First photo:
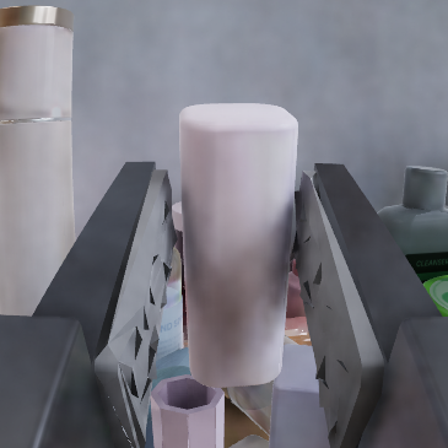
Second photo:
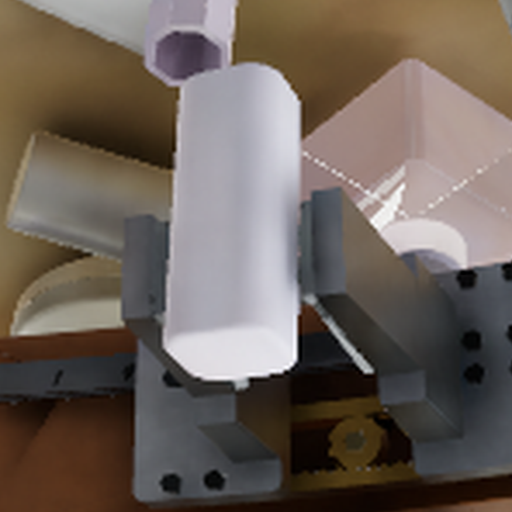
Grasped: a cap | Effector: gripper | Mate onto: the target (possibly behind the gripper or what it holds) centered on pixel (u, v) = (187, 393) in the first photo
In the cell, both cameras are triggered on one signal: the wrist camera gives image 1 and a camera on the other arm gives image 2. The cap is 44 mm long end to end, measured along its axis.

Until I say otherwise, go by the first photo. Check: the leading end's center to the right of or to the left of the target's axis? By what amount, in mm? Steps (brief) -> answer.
Leading end at (233, 357), target at (187, 393)
Gap along the axis ≈ 9.1 mm
Pushed straight on, it lands at (233, 399)
Its miss has a component of 45.9 px to the right
Scale that way ≈ 5.25 px/mm
Offset = 45.9 / 5.25 = 8.7 mm
Answer: right, 8.7 mm
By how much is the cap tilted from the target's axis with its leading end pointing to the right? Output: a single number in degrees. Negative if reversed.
1
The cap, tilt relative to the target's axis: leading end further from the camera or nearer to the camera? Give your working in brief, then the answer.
If it were straight, the cap would be seen about 62° from end-on
It's seen about 50° from end-on
Its tail end leans 62 - 50 = 12° nearer to the camera, so its leading end points further from the camera
Answer: further
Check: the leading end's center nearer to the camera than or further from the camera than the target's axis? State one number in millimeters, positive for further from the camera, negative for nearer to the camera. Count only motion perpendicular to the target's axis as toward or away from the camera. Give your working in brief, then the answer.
The first photo: leading end at (233, 357), target at (187, 393)
The second photo: leading end at (240, 96), target at (186, 57)
Let g be the gap along the axis, d the offset away from the first photo's camera, and s the offset to the right in the first photo
s ≈ 8.7 mm
In the first photo it looks 6.2 mm out along the axis: 0.84 g + 0.54 d - 0.03 s = 6.2
In the second photo it looks 4.9 mm out along the axis: 0.68 g - 0.66 d - 0.32 s = 4.9
Solving: g = 9.1 mm, d = -2.2 mm
Answer: -2.2
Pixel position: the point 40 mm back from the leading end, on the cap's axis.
(236, 135)
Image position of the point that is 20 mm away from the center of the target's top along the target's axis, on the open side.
(185, 296)
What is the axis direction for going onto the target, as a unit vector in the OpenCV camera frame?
[-0.03, 0.96, 0.27]
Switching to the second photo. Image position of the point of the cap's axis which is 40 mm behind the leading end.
(231, 334)
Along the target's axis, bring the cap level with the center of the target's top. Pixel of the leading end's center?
(243, 56)
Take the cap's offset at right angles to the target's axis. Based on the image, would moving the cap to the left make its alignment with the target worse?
No
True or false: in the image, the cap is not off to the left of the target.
True
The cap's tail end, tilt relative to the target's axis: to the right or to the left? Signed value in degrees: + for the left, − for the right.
-3
